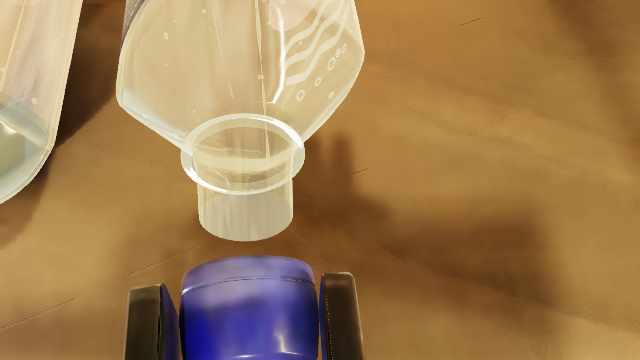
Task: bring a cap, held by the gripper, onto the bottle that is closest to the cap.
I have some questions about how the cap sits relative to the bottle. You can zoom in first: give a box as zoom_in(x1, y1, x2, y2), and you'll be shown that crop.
zoom_in(150, 120, 390, 360)
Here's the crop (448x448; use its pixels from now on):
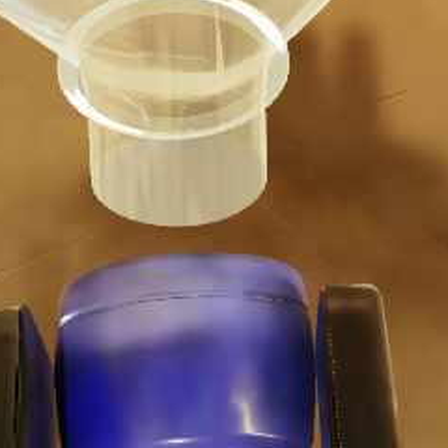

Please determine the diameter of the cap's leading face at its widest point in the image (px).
244 px

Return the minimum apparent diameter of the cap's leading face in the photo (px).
62 px

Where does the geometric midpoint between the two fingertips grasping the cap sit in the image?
[184, 322]

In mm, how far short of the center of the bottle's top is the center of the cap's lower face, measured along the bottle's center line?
14.3 mm

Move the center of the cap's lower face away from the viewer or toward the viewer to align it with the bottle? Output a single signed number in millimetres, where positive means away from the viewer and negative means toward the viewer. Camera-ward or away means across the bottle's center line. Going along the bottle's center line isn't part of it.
-1.8

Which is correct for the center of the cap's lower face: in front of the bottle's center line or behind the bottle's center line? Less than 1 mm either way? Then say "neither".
behind

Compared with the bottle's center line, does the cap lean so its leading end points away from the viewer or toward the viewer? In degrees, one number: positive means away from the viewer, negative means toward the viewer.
-14

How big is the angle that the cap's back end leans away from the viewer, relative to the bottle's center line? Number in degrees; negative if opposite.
14

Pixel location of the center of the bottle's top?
[180, 180]

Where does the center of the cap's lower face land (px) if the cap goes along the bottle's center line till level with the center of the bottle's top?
[178, 188]

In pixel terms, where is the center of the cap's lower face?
[182, 285]

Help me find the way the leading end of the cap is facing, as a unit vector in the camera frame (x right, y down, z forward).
[-0.09, -0.92, 0.39]

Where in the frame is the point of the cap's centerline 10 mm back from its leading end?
[186, 366]

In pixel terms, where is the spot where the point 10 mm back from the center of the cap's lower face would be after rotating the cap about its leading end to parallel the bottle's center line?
[186, 360]
